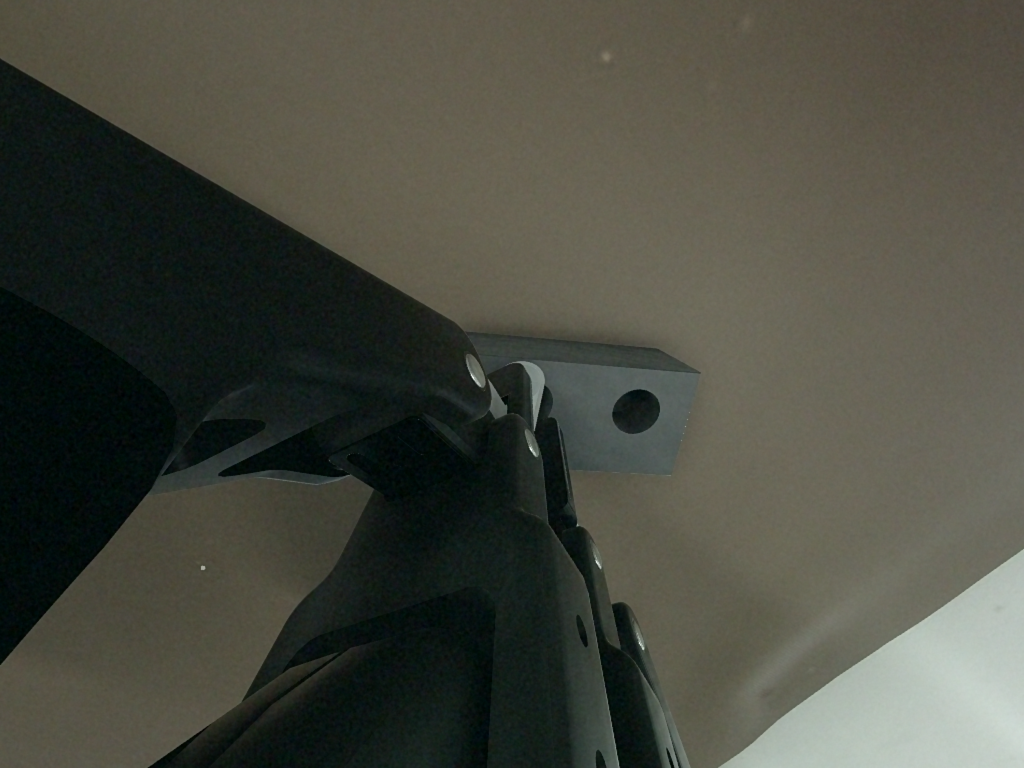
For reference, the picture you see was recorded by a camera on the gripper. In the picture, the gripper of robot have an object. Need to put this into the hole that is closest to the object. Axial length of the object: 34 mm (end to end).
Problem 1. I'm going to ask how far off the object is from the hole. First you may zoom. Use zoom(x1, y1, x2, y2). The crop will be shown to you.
zoom(450, 290, 610, 450)
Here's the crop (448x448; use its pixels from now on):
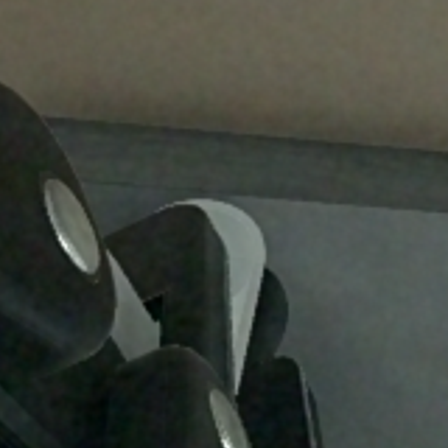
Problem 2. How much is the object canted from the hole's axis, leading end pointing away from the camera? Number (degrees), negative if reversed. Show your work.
Leading end at (201, 256)
10 mm back along its center line: (189, 297)
If it were straight, that would be at (209, 285)
The difference has a component of 8.4 px away from the camera
At about 8.26 px/mm, that's 8.4 / 8.26 = 1.0 mm
Its tail end leans asin(1.0 / 10) = 6° that way, so its leading end points towards the camera
=> -6
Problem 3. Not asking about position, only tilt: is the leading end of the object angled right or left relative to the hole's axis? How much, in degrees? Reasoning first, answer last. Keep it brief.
Leading end at (201, 256)
10 mm back along its center line: (189, 297)
If it were straight, that would be at (209, 285)
The difference has a component of 22.3 px left
At about 8.89 px/mm, that's 22.3 / 8.89 = 2.5 mm
Its tail end leans asin(2.5 / 10) = 14° that way, so its leading end points right
=> 14° right
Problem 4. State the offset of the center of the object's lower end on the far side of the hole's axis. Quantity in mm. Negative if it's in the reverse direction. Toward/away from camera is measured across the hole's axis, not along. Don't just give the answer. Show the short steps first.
Leading end at (201, 256), hole at (221, 320)
Gap along the axis ≈ 3.4 mm
Pushed straight in, it lands at (199, 247)
Its miss has a component of 76.3 px towards the camera
Scale that way ≈ 7.37 px/mm
Offset = 76.3 / 7.37 = 10.4 mm
=> -10.4
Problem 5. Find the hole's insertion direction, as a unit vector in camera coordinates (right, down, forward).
[-0.06, -0.33, 0.94]
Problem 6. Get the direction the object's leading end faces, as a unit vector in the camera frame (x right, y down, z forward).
[0.16, -0.48, 0.86]
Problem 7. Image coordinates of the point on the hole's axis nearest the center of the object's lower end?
(223, 330)
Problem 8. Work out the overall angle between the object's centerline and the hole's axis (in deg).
16
